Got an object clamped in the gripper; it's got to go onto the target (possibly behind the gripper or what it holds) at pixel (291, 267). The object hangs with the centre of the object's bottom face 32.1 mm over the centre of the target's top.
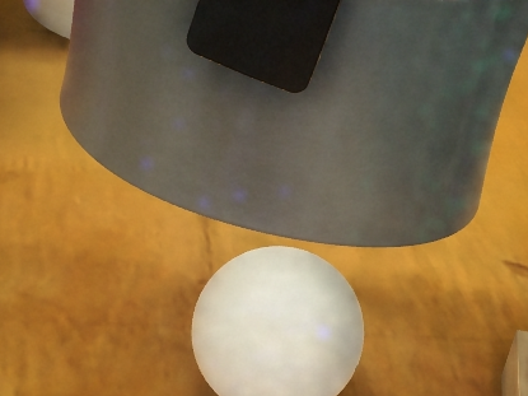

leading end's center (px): [273, 142]
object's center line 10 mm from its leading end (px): [284, 98]
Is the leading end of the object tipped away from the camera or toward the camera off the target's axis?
toward
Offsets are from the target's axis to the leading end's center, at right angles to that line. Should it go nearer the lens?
No
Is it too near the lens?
Yes
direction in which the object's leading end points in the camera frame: [-0.25, 0.86, 0.44]
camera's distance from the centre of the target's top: 32.2 cm
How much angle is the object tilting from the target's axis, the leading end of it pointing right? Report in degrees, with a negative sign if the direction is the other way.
-3
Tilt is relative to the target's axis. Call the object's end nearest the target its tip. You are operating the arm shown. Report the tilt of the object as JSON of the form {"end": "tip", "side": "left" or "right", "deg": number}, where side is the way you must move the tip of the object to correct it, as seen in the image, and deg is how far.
{"end": "tip", "side": "right", "deg": 3}
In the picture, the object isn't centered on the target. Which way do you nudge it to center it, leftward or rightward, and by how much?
Rightward, 8.6 mm
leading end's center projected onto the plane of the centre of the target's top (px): [252, 263]
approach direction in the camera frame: [-0.18, 0.76, 0.62]
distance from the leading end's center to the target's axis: 8.6 mm
